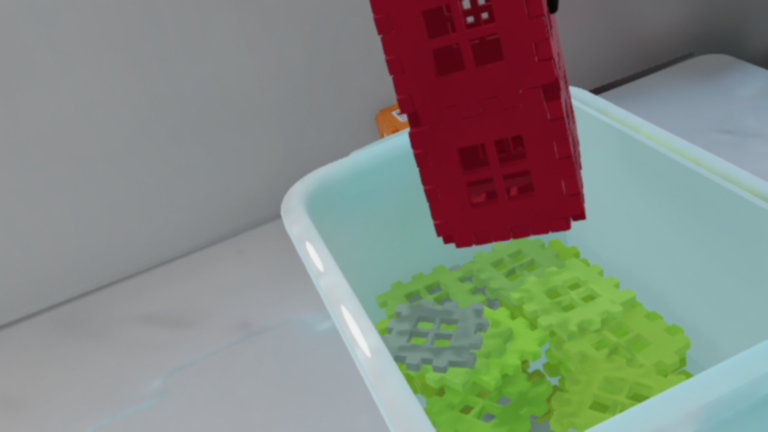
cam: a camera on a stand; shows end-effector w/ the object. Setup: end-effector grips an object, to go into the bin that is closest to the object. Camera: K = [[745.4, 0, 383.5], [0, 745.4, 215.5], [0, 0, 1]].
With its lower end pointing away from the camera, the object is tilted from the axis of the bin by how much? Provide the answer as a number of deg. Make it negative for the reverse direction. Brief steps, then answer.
If it were straight, the object would be seen about 59° from end-on
It's seen about 68° from end-on
Its upper end leans 68 - 59 = 9° further from the camera, so its lower end points nearer to the camera
Answer: -9
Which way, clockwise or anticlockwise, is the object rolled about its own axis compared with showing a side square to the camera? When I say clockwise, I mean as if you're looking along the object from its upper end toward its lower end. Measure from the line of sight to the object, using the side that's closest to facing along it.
clockwise
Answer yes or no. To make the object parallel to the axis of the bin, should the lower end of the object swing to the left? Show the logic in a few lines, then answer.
Lower end at (517, 186)
50 mm back along its center line: (490, 71)
If it were straight, that would be at (497, 76)
The difference has a component of 6.2 px to the left
At about 2.62 px/mm, that's 6.2 / 2.62 = 2.4 mm
Its upper end leans asin(2.4 / 50) = 3° that way, so its lower end points to the right
Answer: yes
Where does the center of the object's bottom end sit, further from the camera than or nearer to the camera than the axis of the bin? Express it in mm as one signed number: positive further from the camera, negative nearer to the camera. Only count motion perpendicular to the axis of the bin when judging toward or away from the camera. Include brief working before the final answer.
Lower end at (517, 186), bin at (520, 219)
Gap along the axis ≈ 16.5 mm
Pushed straight in, it lands at (523, 218)
Its miss has a component of 0.1 px further from the camera
Scale that way ≈ 1.3 px/mm
Offset = 0.1 / 1.3 = 0.1 mm
Answer: 0.1
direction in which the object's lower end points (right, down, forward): [0.28, 0.89, 0.36]
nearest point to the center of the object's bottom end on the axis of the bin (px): (514, 187)
